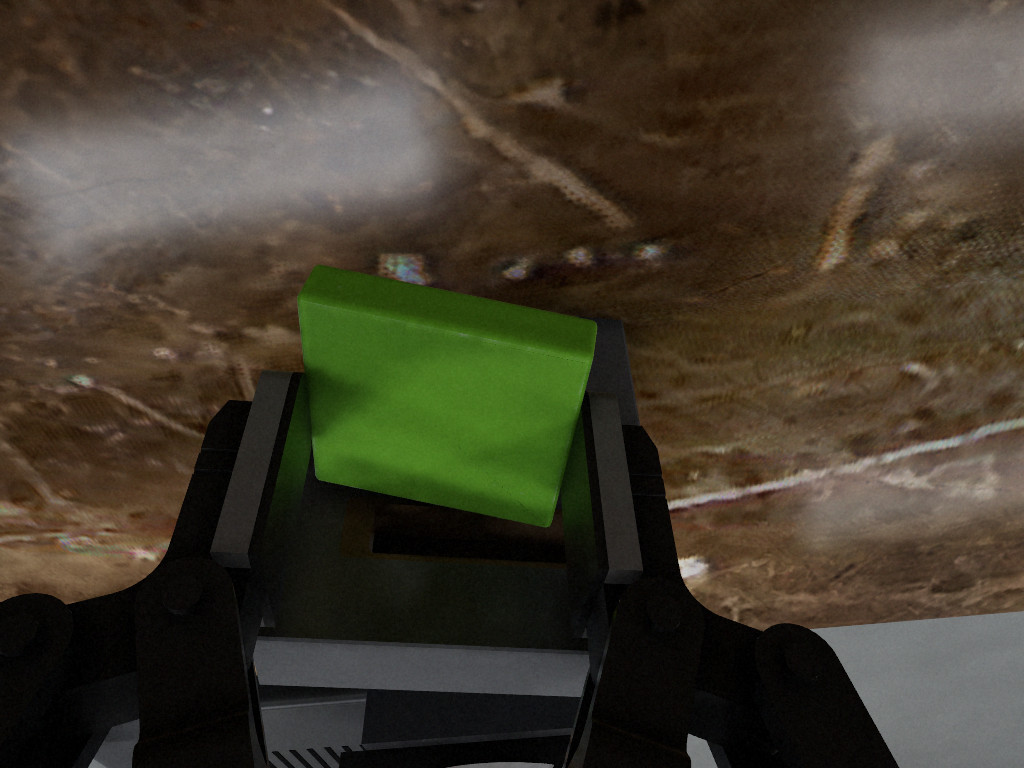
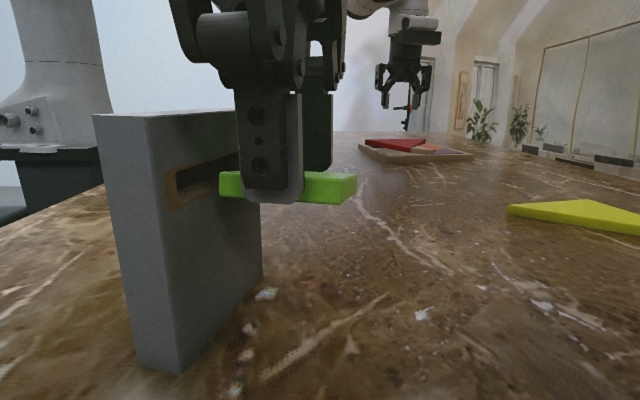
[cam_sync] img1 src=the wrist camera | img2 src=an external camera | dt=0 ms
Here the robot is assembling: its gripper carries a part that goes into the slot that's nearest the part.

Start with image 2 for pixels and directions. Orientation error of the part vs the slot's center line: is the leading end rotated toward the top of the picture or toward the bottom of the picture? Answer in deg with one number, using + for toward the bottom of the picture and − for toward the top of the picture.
1

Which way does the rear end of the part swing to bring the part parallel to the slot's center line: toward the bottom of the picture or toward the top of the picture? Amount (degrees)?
1 deg down

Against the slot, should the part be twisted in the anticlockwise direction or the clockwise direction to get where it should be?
anticlockwise

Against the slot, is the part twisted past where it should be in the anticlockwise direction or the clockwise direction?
clockwise

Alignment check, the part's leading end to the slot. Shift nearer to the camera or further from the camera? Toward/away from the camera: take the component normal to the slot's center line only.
Nearer

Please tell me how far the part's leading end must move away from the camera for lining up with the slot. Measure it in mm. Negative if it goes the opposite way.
-13.7

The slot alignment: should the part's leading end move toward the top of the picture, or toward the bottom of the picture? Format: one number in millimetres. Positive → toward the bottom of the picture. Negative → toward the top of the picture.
-2.3

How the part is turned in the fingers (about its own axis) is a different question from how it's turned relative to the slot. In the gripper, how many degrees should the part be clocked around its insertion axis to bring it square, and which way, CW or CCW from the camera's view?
10° CCW

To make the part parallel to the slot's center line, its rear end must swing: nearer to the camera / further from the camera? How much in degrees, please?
0 deg

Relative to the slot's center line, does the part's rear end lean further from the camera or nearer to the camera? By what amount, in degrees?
0 deg
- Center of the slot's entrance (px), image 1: (494, 534)
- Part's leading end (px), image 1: (437, 487)
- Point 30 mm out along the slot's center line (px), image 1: (513, 442)
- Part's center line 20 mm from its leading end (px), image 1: (442, 423)
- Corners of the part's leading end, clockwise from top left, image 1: (329, 445), (556, 492), (550, 530), (314, 481)
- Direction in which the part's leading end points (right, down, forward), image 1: [-0.12, 0.69, 0.72]
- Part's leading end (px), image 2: (245, 180)
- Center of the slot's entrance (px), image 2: (215, 173)
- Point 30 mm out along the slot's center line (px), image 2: (282, 178)
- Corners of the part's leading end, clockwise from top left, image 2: (217, 171), (265, 168), (265, 187), (217, 196)
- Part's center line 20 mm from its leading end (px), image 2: (287, 183)
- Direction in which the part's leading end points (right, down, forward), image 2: [-0.97, -0.07, 0.22]
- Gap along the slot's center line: 7.4 mm
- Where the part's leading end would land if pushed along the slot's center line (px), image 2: (230, 179)
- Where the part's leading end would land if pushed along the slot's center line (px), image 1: (435, 507)
